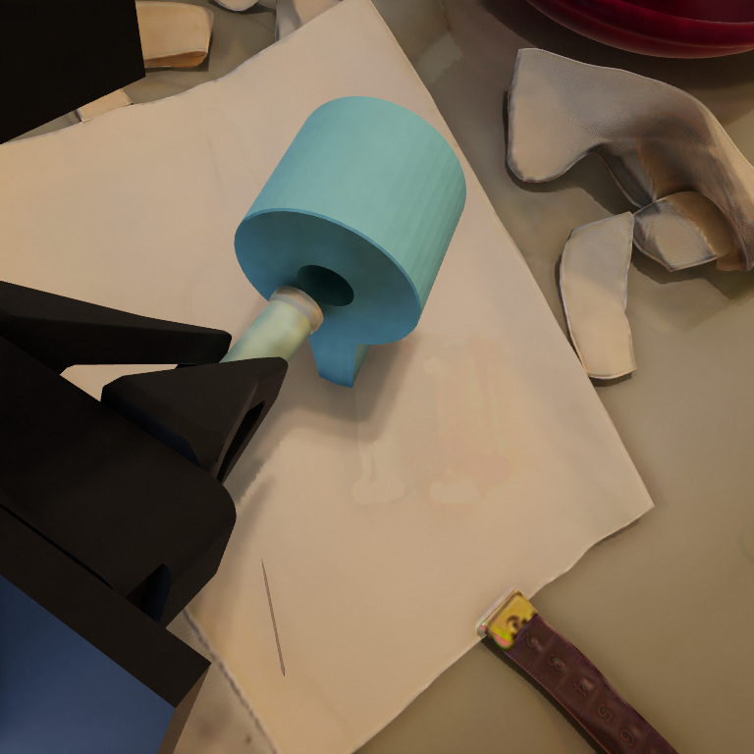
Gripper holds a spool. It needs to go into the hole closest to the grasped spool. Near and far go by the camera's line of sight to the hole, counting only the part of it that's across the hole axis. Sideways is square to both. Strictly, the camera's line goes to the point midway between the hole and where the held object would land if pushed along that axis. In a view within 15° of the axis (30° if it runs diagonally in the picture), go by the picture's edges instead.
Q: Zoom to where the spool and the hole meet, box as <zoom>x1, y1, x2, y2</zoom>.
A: <zoom>220, 230, 370, 380</zoom>
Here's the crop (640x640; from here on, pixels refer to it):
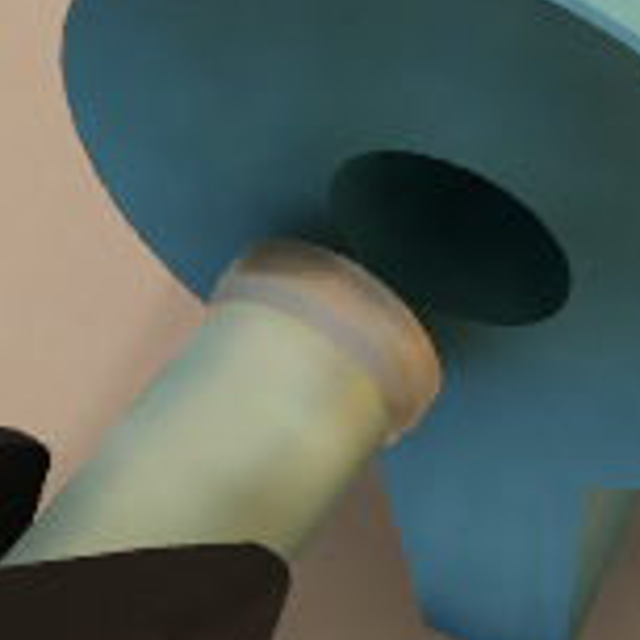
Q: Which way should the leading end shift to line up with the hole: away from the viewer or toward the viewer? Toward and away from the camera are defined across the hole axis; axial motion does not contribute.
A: Toward
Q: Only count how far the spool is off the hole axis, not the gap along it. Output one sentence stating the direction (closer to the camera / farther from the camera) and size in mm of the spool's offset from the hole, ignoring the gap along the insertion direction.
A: The spool is 12 mm farther from the camera.
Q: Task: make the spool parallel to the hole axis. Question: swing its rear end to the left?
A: No
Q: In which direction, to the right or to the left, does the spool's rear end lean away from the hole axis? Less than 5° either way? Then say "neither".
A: Left
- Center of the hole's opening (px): (449, 242)
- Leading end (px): (345, 317)
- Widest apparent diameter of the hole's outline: 264 px
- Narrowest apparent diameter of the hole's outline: 139 px
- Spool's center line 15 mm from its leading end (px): (232, 459)
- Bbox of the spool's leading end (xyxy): [246, 228, 446, 401]
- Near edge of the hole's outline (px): (484, 177)
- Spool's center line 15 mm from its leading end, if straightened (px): (262, 475)
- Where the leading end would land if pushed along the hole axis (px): (359, 290)
